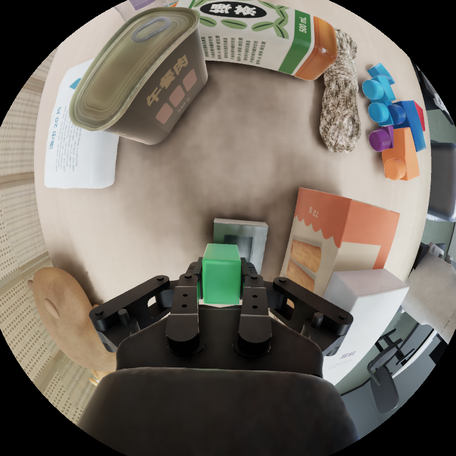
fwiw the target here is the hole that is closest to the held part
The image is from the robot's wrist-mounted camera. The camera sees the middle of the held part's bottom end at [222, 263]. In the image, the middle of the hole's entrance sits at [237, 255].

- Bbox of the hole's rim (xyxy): [221, 234, 255, 273]
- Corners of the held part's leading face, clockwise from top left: [207, 242], [238, 243], [236, 281], [207, 280]
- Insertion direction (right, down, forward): [-0.01, -0.30, 0.95]
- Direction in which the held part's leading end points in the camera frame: [-0.02, -0.21, 0.98]
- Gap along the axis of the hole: 4.6 mm
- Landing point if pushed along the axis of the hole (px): [222, 260]
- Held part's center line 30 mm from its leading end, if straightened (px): [221, 281]
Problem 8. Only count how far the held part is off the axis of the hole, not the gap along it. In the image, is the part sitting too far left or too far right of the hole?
Left
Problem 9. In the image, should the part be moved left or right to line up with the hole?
Right
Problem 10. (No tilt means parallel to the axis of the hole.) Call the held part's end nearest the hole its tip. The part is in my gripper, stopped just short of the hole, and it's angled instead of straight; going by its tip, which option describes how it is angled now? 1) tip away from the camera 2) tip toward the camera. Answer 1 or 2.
1
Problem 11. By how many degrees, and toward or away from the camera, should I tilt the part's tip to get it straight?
5 degrees, toward the camera.
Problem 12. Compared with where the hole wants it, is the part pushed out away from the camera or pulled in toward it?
Pushed out
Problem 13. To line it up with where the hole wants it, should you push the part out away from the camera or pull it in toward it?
Pull in
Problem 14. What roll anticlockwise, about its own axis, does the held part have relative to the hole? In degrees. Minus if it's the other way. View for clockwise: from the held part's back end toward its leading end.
3
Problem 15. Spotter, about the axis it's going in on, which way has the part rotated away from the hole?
Counterclockwise
